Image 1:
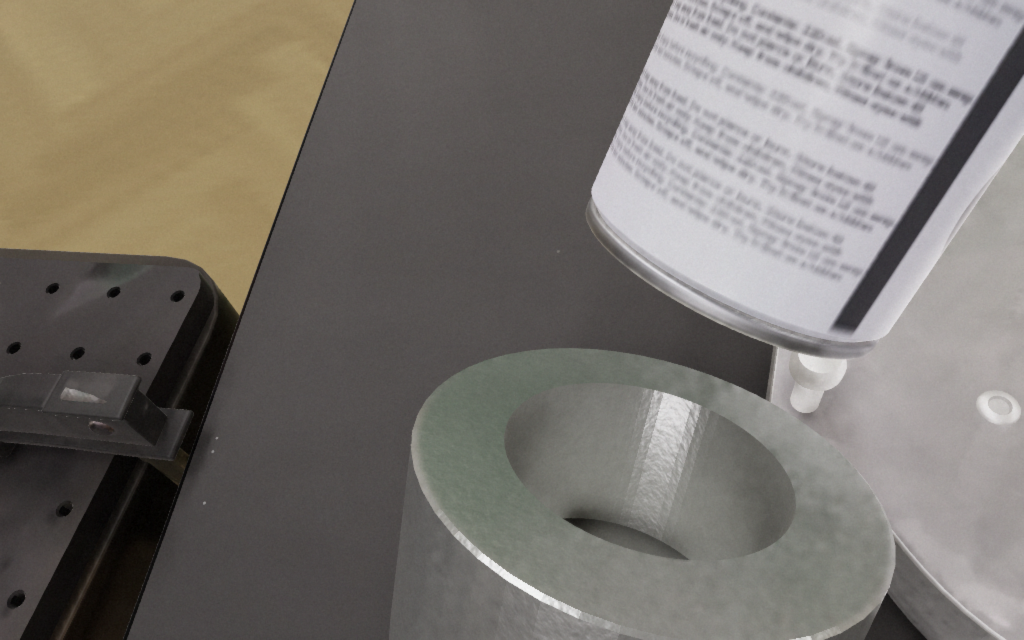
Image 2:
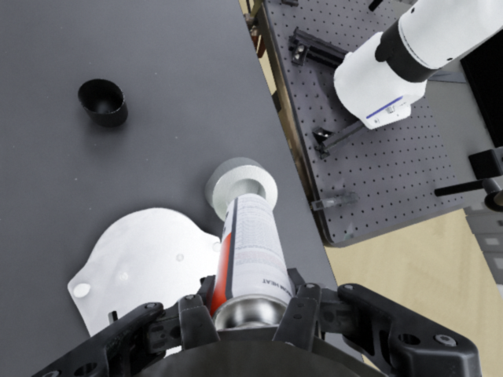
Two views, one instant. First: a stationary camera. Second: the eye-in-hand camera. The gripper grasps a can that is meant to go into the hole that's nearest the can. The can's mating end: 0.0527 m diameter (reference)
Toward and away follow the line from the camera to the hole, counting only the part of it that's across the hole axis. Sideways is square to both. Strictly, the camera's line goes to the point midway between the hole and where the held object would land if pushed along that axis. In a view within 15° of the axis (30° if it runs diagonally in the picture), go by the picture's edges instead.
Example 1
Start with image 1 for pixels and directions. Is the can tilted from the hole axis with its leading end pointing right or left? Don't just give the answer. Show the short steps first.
Leading end at (725, 271)
30 mm back along its center line: (818, 101)
If it were straight, that would be at (778, 89)
The difference has a component of 42.7 px right
At about 6.85 px/mm, that's 42.7 / 6.85 = 6.2 mm
Its rear end leans asin(6.2 / 30) = 12° that way, so its leading end points left
=> Left
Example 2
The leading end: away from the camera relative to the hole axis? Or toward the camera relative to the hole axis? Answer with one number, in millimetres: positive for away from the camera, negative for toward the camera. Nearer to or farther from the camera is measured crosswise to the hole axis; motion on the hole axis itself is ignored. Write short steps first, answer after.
Image 1: leading end at (725, 271), hole at (647, 457)
Image 2: leading end at (249, 213), hole at (246, 198)
Let g be the gap along the axis, d the offset away from image 1's camera, and s the offset to the right in image 1
s ≈ 4.2 mm
In image 1 it looks 33.5 mm out along the axis: 0.85 g + 0.53 d - 0.01 s = 33.5
In image 2 it looks -5.5 mm across the axis (right is positive): -0.51 d - 0.86 s = -5.5
Solving: g = 37.2 mm, d = 3.7 mm
=> 3.7
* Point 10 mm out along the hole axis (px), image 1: (660, 411)
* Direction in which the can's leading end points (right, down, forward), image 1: [-0.35, 0.83, 0.43]
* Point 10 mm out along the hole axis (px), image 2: (247, 201)
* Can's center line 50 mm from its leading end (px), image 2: (250, 238)
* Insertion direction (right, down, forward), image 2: [-0.24, -0.35, 0.91]
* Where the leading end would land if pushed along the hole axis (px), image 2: (242, 200)
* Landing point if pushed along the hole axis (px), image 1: (672, 454)
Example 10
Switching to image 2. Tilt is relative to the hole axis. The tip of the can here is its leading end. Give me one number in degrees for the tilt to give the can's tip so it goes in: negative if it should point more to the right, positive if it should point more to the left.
+11°
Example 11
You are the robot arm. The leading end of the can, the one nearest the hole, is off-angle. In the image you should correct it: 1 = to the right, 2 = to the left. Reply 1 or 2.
2
